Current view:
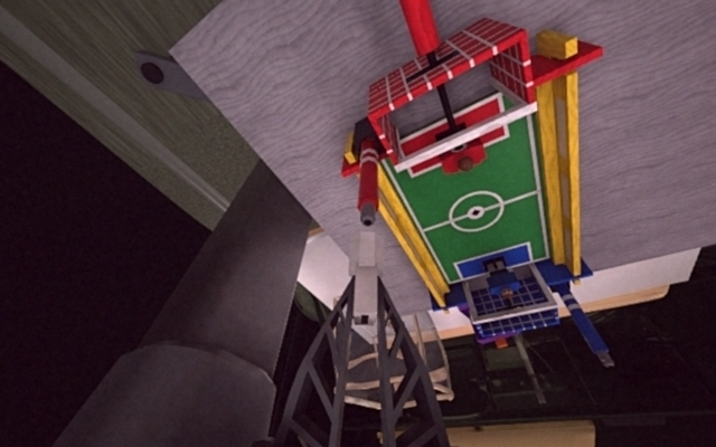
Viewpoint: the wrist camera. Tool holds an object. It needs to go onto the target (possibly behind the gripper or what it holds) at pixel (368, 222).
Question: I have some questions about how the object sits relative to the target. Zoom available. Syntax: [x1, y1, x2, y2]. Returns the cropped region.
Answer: [280, 180, 420, 320]
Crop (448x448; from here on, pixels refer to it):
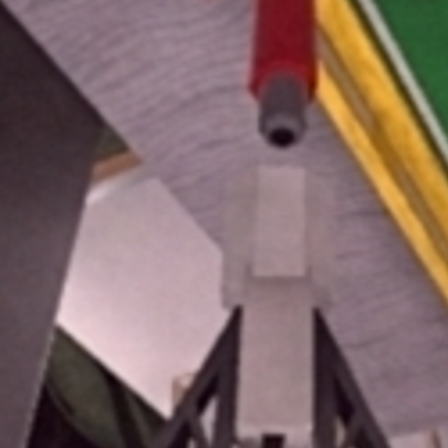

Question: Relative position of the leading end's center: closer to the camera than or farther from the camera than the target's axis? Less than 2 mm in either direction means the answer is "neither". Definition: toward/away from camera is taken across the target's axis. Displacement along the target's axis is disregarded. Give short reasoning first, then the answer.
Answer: Leading end at [280, 192], target at [282, 136]
Gap along the axis ≈ 16.7 mm
Pushed straight on, it lands at [282, 121]
Its miss has a component of 15.5 px closer to the camera
Scale that way ≈ 4.46 px/mm
Offset = 15.5 / 4.46 = 3.5 mm
So: Closer

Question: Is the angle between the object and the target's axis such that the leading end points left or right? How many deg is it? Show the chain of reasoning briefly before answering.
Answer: Leading end at [280, 192]
30 mm back along its center line: [274, 386]
If it were straight, that would be at [276, 361]
The difference has a component of 1.7 px left
At about 7.7 px/mm, that's 1.7 / 7.7 = 0.2 mm
Its back end leans asin(0.2 / 30) = 0° that way
So: 0°

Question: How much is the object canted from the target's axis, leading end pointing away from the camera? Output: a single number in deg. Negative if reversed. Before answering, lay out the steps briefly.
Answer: If it were straight, the object would be seen about 45° from end-on
It's seen about 59° from end-on
Its back end leans 59 - 45 = 14° farther from the camera, so its leading end points closer to the camera
So: -14

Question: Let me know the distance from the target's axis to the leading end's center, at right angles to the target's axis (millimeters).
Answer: 3.5 mm

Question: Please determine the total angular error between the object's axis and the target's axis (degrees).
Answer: 14°
